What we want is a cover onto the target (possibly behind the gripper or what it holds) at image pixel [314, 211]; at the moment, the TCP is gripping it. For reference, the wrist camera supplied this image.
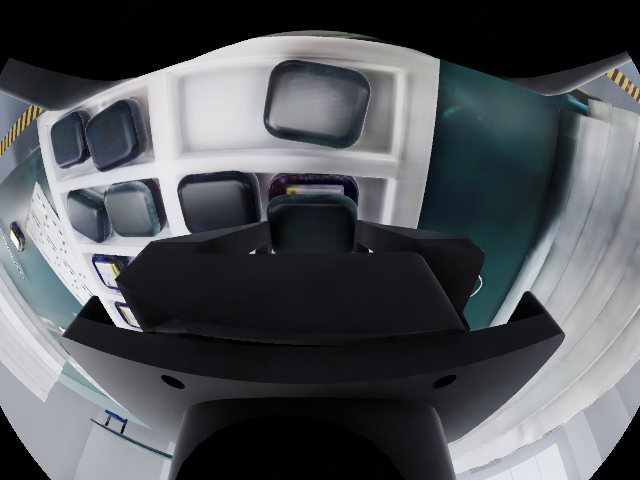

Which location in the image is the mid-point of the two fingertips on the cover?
[312, 231]

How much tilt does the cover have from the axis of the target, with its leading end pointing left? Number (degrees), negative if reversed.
-1

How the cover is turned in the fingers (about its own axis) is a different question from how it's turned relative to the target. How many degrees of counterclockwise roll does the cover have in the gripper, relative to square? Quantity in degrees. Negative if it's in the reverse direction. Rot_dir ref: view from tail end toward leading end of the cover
1

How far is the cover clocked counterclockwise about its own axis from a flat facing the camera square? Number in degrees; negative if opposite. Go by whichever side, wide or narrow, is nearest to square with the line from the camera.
9

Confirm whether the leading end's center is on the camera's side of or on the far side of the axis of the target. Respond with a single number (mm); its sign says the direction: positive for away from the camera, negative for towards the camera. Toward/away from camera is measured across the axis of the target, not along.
8.5

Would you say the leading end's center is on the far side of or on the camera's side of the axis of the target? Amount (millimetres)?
Far side, 8.5 mm

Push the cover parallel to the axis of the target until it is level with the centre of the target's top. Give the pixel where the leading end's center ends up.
[312, 226]

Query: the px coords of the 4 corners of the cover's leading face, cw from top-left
[264, 194], [358, 193], [355, 259], [273, 258]
